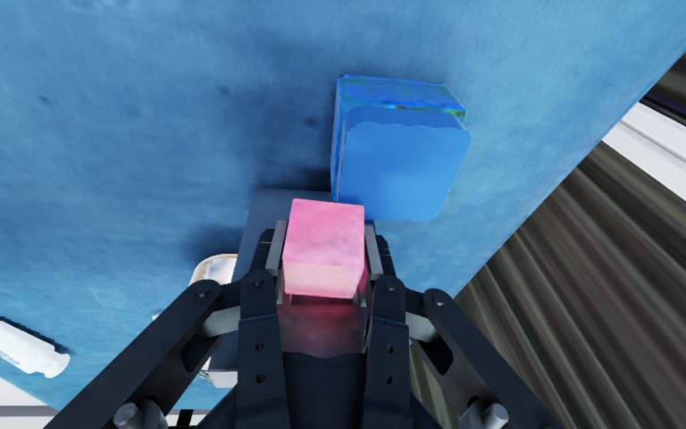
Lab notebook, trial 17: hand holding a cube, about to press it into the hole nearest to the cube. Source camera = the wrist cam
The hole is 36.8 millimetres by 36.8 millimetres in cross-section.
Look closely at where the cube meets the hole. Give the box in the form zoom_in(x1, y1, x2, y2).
zoom_in(260, 190, 420, 350)
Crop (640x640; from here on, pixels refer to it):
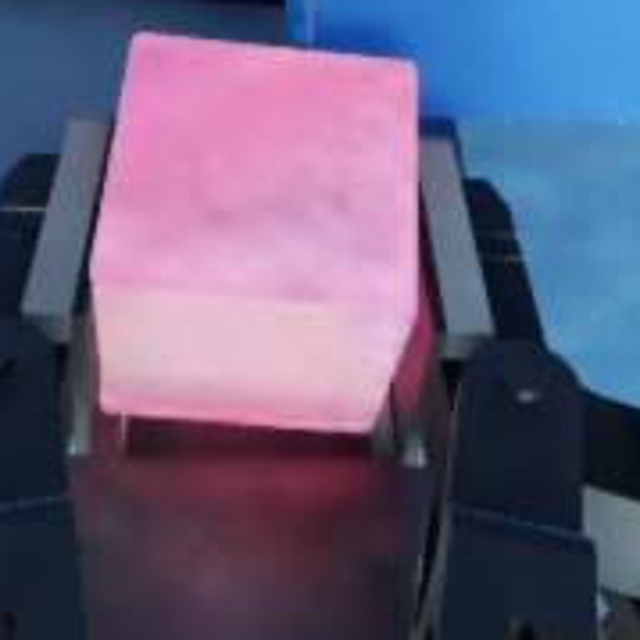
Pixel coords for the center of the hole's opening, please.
(258, 340)
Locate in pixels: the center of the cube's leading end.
(247, 302)
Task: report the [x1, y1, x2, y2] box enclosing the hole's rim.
[118, 236, 395, 459]
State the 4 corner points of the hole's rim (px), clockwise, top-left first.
(137, 236), (374, 244), (395, 459), (118, 456)
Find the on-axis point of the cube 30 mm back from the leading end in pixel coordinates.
(262, 187)
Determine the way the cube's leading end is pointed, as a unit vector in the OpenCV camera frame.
[-0.12, 0.59, 0.80]
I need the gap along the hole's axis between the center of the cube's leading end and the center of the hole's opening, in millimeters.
8.5 mm
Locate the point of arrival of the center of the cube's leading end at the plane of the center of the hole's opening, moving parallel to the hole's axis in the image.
(243, 337)
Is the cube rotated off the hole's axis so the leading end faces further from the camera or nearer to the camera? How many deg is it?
Further, 10°
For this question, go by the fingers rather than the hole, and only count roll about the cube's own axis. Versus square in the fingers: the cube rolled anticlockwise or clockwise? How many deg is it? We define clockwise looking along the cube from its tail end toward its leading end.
Clockwise, 3°
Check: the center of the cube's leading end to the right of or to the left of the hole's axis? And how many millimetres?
Left, 2.2 mm
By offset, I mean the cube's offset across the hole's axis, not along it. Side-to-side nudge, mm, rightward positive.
2.2 mm
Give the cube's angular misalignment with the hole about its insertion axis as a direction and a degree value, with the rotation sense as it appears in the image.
clockwise 4 deg
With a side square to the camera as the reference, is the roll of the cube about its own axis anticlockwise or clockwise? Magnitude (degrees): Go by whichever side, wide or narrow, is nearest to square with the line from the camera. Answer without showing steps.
Anticlockwise, 2°
